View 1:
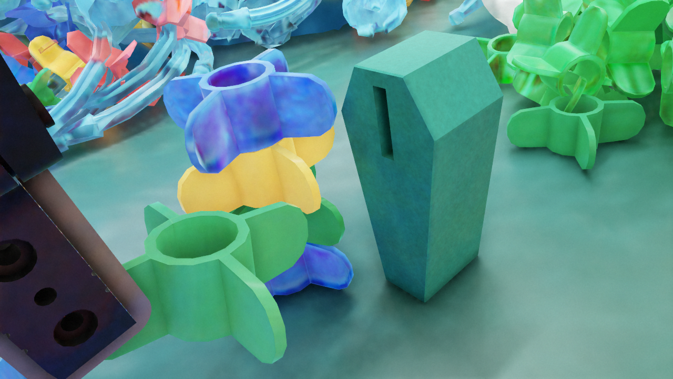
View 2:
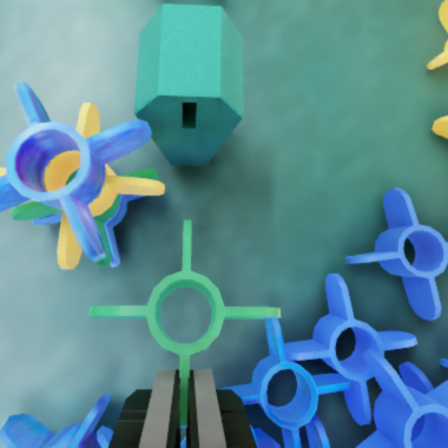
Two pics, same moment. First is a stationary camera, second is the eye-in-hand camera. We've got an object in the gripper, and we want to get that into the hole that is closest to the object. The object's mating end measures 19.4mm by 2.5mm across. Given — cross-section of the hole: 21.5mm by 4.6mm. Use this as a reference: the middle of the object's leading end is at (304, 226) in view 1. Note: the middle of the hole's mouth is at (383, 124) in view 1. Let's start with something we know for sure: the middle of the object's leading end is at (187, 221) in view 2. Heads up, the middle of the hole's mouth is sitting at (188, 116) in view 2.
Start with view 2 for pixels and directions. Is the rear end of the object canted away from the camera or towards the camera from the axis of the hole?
towards

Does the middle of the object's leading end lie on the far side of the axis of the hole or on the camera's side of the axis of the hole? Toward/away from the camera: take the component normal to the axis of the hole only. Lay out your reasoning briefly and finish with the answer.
View 2: leading end at (187, 221), hole at (188, 116)
View 1: leading end at (304, 226), hole at (383, 124)
Let g be the gap along the axis, d the offset away from view 2's camera, and s the offset to the right in view 2
s ≈ 0.7 mm
In view 2 it looks 35.0 mm out along the axis: 0.93 g + 0.38 d = 35.0
In view 1 it looks 11.9 mm across the axis (down is positive): 0.82 d + 0.58 s = 11.9
Solving: g = 31.9 mm, d = 14.0 mm
=> far side

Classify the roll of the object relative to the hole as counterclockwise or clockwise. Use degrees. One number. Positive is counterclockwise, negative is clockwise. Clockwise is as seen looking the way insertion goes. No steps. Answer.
0
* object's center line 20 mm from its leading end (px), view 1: (236, 258)
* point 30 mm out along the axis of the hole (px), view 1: (298, 175)
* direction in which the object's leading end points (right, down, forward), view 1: [0.74, -0.32, 0.59]
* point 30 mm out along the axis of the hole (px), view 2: (185, 210)
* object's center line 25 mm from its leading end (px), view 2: (186, 301)
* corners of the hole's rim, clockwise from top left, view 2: (181, 102), (197, 102), (195, 128), (182, 127)
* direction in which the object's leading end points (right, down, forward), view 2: [0.00, -0.91, 0.42]
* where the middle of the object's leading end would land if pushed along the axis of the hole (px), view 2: (190, 131)
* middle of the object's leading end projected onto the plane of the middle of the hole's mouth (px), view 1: (390, 168)

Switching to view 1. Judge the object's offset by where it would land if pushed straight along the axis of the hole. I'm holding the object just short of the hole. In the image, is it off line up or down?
down
